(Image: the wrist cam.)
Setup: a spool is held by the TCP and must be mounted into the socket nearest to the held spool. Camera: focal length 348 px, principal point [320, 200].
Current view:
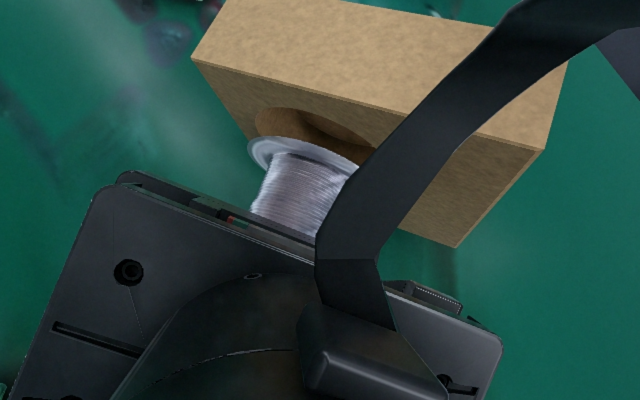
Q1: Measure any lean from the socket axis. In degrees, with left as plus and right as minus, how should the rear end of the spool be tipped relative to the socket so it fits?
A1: +3.1°
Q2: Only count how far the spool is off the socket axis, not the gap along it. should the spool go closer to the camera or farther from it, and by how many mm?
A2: closer to the camera, 10.5 mm
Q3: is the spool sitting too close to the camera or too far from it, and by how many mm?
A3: too far from the camera, 10.5 mm
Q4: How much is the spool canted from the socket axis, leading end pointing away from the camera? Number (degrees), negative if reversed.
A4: 1.6
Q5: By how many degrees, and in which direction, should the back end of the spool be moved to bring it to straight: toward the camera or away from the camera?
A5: 1.6°, away from the camera
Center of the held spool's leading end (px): [312, 172]
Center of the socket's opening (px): [321, 152]
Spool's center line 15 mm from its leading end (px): [301, 199]
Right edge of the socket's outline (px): [386, 184]
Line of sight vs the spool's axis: 69.7°
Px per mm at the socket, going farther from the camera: 0.8
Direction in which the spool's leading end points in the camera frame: [0.34, -0.90, 0.28]
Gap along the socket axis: 6.9 mm
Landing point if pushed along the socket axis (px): [317, 160]
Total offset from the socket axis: 10.5 mm
